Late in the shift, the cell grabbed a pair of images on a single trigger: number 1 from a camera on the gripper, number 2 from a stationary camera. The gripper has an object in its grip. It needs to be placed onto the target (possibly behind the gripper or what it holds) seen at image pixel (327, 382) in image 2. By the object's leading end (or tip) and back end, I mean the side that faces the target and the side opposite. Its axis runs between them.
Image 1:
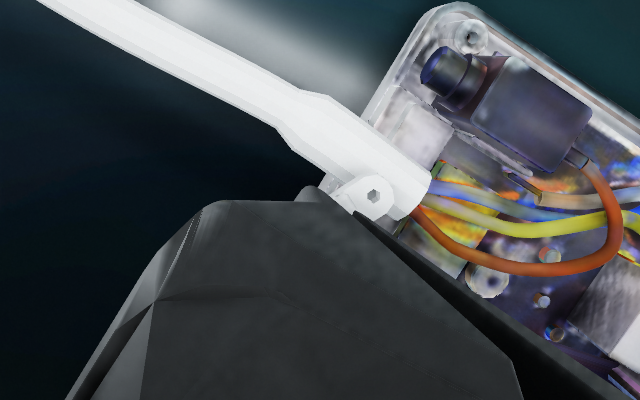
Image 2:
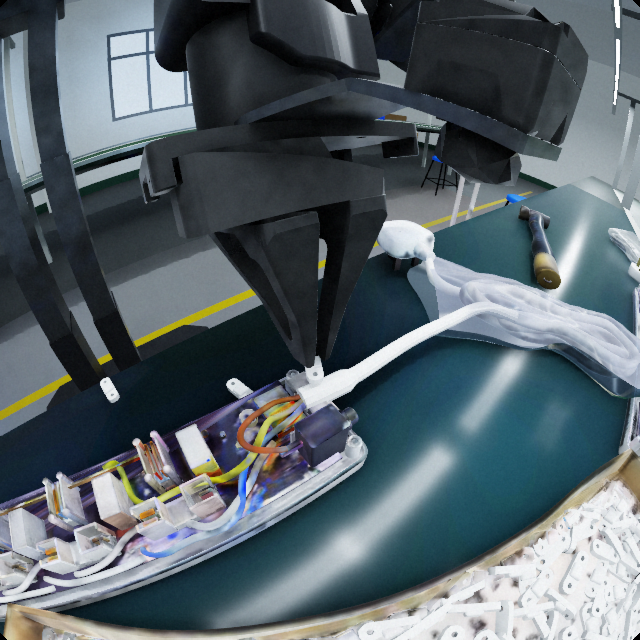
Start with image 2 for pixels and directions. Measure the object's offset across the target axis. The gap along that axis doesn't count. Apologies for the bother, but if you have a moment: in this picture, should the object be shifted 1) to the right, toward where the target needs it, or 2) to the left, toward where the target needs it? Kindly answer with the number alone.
1

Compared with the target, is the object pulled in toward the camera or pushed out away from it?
Pushed out

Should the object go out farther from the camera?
No

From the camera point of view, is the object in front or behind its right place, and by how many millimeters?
Behind, 7.8 mm
